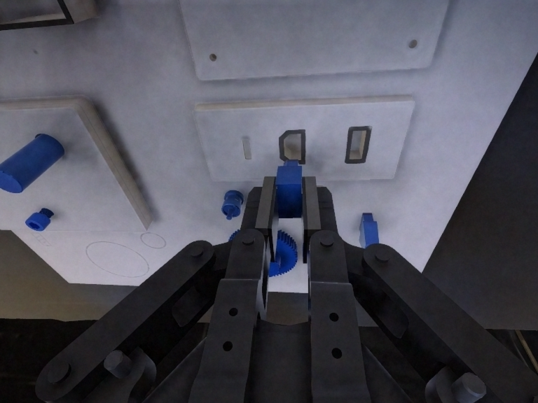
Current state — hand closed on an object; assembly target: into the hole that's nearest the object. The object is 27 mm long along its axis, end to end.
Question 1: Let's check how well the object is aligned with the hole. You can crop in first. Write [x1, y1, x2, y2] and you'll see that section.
[240, 90, 380, 230]
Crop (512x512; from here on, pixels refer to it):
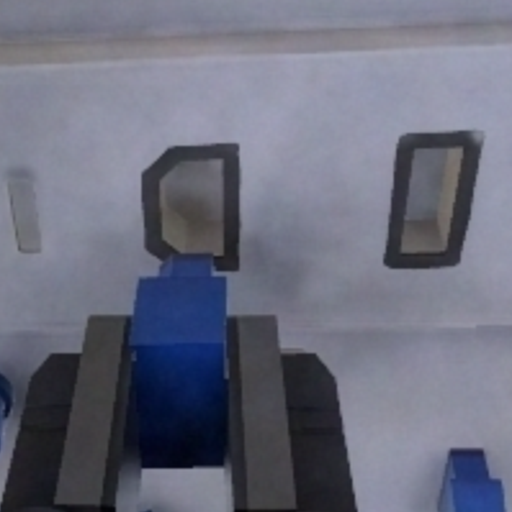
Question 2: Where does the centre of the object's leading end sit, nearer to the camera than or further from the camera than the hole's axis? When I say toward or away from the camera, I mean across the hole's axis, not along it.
Further
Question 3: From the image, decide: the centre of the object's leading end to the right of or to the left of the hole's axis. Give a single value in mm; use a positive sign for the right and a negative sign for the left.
-0.1
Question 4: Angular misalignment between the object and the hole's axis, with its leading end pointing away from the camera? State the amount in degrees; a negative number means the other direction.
5
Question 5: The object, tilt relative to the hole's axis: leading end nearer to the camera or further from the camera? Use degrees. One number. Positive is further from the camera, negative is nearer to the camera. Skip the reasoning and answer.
5
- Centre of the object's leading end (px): (187, 300)
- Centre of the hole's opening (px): (192, 211)
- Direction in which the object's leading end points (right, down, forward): [0.09, -0.62, 0.78]
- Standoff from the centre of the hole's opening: 16.4 mm
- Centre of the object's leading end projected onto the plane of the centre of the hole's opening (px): (190, 240)
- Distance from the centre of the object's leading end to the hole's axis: 5.6 mm
